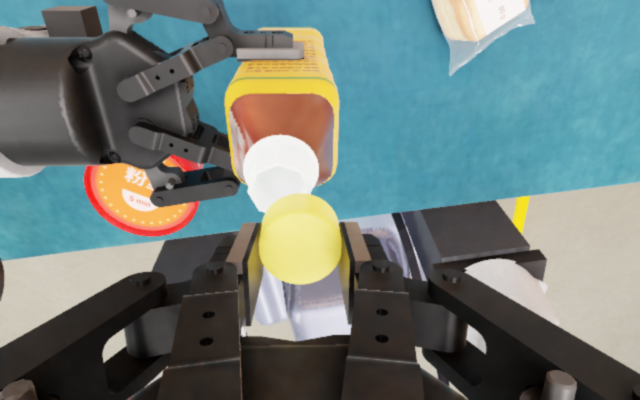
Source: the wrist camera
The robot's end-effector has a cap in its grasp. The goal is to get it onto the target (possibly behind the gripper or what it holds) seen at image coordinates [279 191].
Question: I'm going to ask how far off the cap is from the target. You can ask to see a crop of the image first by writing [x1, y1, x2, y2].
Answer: [220, 90, 410, 280]
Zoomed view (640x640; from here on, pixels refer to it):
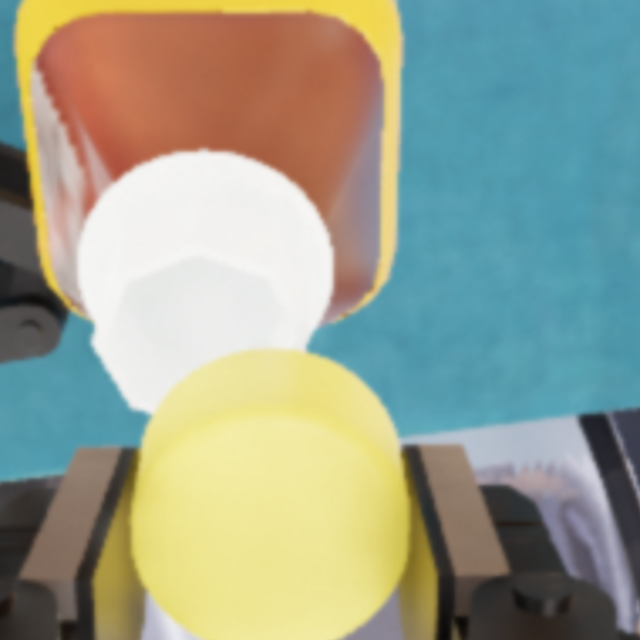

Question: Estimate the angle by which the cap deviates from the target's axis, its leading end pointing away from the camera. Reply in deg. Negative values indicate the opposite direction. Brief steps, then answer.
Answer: Leading end at (270, 469)
10 mm back along its center line: (271, 508)
If it were straight, that would be at (270, 521)
The difference has a component of 12.5 px toward the camera
At about 7.07 px/mm, that's 12.5 / 7.07 = 1.8 mm
Its back end leans asin(1.8 / 10) = 10° that way, so its leading end points away from the camera
So: 10

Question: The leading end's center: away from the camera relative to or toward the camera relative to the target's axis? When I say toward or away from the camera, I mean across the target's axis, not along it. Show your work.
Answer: Leading end at (270, 469), target at (201, 340)
Gap along the axis ≈ 8.1 mm
Pushed straight on, it lands at (270, 430)
Its miss has a component of 87.7 px away from the camera
Scale that way ≈ 6.96 px/mm
Offset = 87.7 / 6.96 = 12.6 mm
So: Away

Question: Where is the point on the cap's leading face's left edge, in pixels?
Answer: (139, 464)

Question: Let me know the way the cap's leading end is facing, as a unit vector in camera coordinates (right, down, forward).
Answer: [-0.05, -0.37, 0.93]

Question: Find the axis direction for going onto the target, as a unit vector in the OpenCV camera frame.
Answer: [-0.04, -0.53, 0.85]

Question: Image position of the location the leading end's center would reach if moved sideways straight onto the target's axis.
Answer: (198, 376)

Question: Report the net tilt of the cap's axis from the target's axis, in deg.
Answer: 10°
